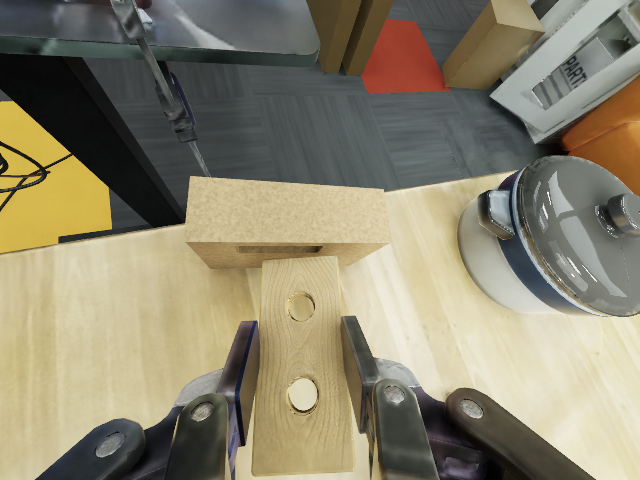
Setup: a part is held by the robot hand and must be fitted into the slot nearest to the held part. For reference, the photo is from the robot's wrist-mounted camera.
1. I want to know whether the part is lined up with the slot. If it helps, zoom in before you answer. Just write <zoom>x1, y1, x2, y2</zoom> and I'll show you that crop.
<zoom>150, 160, 470, 480</zoom>
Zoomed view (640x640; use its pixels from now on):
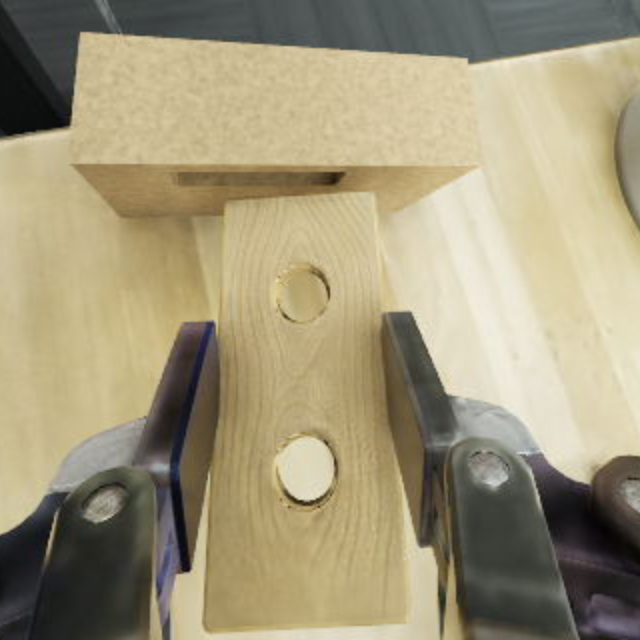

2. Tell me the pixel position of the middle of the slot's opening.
(260, 179)

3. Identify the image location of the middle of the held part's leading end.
(301, 198)

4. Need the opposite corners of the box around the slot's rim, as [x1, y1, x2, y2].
[169, 171, 347, 186]

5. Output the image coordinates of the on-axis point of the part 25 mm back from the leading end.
(302, 291)

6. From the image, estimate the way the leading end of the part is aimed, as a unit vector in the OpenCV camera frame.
[-0.05, -0.90, 0.43]

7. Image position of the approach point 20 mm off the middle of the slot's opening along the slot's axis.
(261, 253)

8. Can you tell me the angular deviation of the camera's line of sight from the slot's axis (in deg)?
75

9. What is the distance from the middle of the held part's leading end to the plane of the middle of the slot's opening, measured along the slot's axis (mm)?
5

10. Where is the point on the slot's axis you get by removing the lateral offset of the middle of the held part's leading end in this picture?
(260, 199)

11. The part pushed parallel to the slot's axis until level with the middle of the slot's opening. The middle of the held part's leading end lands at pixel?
(300, 179)

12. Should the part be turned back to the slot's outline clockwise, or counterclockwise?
clockwise

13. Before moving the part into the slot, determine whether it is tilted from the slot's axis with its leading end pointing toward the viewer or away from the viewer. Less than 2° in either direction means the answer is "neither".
away

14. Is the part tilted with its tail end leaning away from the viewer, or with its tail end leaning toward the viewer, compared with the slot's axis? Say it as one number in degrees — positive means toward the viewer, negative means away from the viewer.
9

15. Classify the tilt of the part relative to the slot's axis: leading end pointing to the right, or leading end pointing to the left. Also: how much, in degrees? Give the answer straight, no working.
2° right

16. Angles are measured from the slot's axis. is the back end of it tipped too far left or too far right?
left

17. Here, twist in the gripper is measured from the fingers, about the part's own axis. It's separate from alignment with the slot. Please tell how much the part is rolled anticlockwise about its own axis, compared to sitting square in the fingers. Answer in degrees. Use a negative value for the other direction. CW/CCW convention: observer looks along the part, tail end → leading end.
6

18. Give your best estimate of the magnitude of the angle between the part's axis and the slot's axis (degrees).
9
